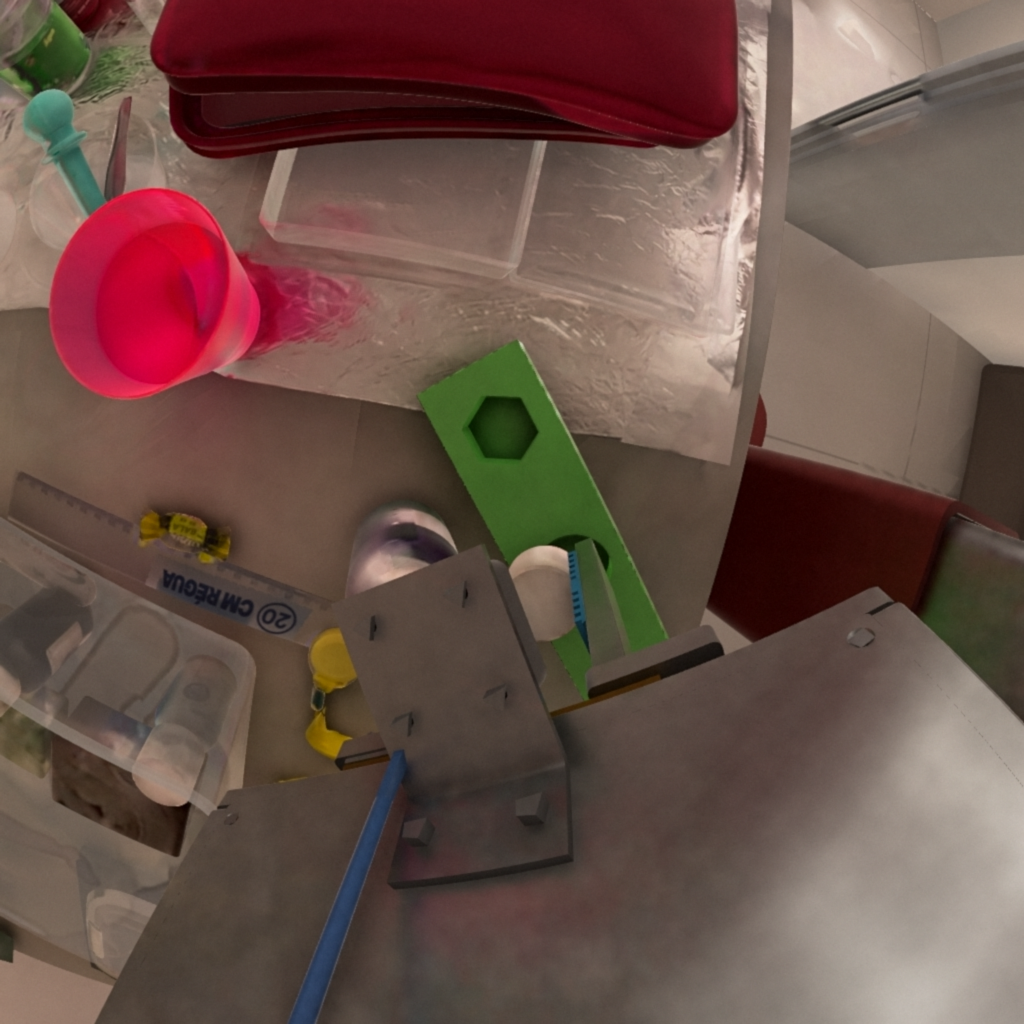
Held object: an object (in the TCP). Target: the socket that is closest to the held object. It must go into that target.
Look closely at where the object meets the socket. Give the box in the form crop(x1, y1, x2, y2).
crop(450, 440, 650, 640)
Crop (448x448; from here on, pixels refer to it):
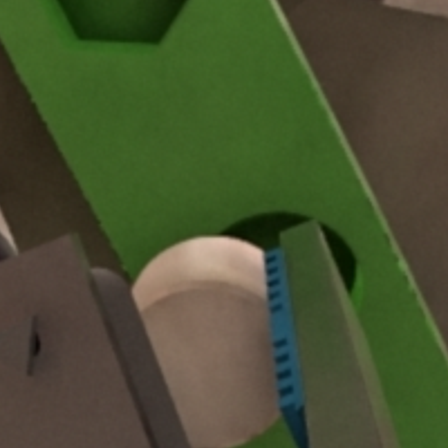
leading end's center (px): (212, 316)
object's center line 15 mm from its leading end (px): (205, 349)
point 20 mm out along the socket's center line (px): (277, 333)
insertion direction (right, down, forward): [0.11, -0.23, 0.97]
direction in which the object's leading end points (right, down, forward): [0.12, -0.20, 0.97]
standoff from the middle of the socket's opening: 23 mm
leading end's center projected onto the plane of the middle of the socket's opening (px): (218, 270)
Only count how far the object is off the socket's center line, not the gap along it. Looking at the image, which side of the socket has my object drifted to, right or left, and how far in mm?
Left, 11 mm
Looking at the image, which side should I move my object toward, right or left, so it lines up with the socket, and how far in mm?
Right, 11 mm
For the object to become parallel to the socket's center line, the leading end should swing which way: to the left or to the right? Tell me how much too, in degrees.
1.0° left
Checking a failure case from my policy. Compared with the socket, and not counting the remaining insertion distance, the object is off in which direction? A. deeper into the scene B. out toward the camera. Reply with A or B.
B
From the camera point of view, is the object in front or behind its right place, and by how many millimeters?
In front, 4 mm
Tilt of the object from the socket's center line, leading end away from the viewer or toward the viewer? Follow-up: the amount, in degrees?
1.6° away
